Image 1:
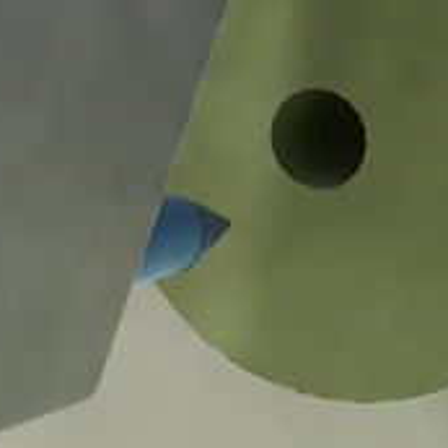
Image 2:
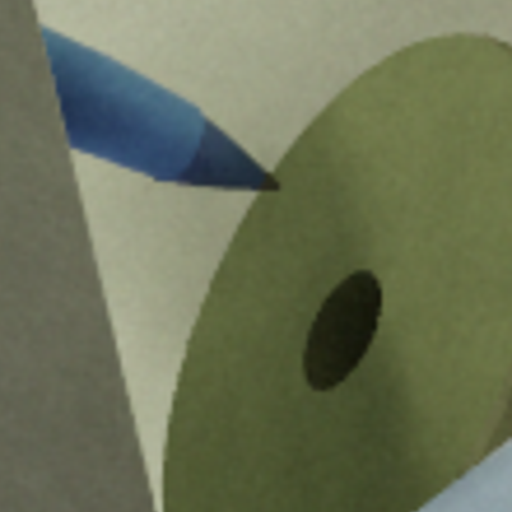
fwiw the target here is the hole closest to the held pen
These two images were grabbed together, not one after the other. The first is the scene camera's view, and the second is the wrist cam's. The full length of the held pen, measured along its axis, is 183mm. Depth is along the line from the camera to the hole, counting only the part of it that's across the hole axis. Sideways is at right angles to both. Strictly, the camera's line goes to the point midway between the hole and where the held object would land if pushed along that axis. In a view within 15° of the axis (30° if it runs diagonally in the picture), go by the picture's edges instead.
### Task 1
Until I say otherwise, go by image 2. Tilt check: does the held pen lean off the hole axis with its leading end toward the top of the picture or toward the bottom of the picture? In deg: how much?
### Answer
Up, 1.4 deg

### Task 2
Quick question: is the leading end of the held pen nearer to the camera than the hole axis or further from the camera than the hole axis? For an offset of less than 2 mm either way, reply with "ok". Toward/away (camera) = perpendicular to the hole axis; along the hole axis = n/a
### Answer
Further

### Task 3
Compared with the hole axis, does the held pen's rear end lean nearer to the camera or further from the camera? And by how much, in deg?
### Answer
Nearer, 5.4 deg

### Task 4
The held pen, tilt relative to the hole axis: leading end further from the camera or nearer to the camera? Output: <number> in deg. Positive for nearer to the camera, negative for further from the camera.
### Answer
-5.4
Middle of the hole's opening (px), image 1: [317, 138]
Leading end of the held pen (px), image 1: [228, 223]
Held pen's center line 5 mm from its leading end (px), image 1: [199, 228]
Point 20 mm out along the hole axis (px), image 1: [206, 167]
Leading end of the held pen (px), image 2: [279, 188]
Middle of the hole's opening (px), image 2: [342, 330]
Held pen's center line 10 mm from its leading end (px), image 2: [164, 137]
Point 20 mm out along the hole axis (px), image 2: [102, 222]
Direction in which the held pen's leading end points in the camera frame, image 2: [0.79, 0.32, 0.53]
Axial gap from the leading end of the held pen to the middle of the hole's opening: 6.8 mm
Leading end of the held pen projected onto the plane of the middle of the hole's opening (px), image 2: [357, 225]
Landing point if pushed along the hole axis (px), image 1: [264, 210]
